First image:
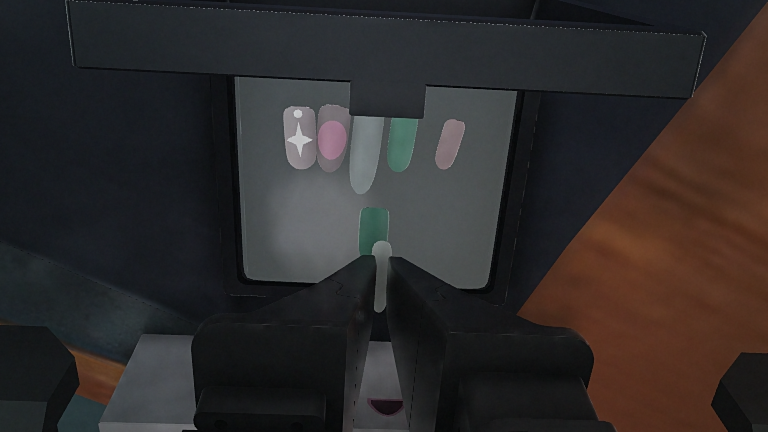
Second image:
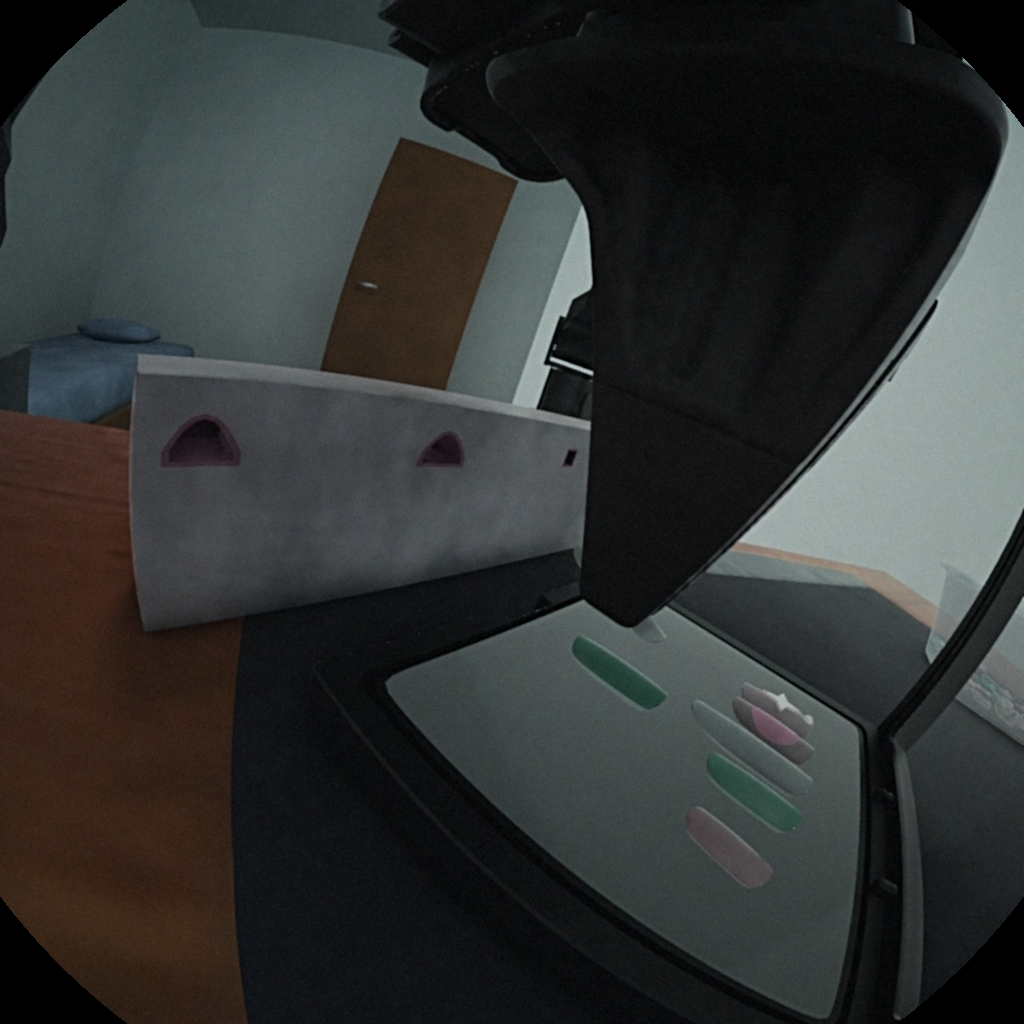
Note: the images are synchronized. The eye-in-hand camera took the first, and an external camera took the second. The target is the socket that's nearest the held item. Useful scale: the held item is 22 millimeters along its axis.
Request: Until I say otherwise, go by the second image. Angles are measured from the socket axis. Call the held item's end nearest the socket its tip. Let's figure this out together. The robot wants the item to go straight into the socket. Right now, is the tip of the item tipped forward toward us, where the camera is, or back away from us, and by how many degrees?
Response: Forward toward us, 5 degrees.
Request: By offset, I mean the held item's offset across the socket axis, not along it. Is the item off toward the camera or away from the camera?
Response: away from the camera
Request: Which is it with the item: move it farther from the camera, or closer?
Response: Move it closer to the camera, 6 mm.
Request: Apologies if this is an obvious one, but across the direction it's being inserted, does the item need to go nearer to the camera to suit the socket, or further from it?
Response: nearer
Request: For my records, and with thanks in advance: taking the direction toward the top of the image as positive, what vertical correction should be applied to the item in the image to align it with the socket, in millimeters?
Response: +3 mm
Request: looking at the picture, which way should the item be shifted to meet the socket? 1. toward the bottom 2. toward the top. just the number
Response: 2
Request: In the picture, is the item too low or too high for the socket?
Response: It's too low in the picture.
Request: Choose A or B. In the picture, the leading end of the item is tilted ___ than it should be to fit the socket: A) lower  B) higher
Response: B
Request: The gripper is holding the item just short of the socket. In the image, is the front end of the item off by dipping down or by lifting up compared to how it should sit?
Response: up
